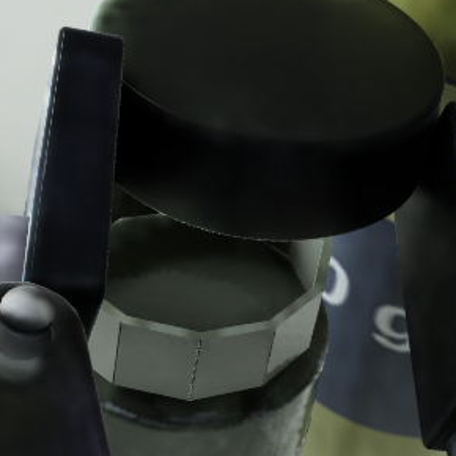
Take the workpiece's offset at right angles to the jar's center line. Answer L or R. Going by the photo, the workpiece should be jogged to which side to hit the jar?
L
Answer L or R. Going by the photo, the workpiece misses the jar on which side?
R
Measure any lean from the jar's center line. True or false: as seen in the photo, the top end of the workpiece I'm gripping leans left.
True
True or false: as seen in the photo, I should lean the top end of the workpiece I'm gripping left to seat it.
False
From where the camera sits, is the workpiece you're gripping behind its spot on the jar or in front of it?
Behind
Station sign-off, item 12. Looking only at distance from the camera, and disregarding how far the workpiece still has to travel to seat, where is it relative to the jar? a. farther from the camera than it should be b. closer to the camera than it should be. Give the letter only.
a
